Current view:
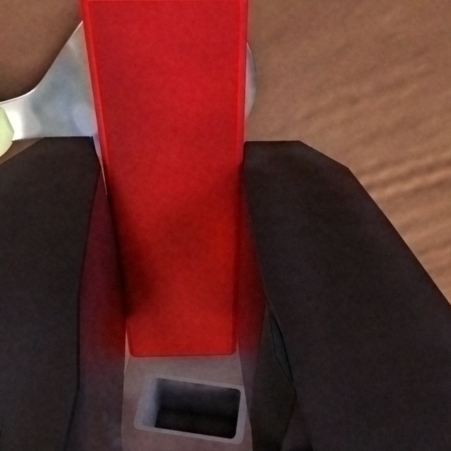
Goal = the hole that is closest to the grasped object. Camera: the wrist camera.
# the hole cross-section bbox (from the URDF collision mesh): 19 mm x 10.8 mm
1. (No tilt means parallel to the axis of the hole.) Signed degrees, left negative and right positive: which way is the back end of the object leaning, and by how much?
+2°

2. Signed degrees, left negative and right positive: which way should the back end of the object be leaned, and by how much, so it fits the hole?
-2°

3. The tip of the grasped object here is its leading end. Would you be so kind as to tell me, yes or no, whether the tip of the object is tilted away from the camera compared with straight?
No

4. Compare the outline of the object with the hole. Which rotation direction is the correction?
Clockwise
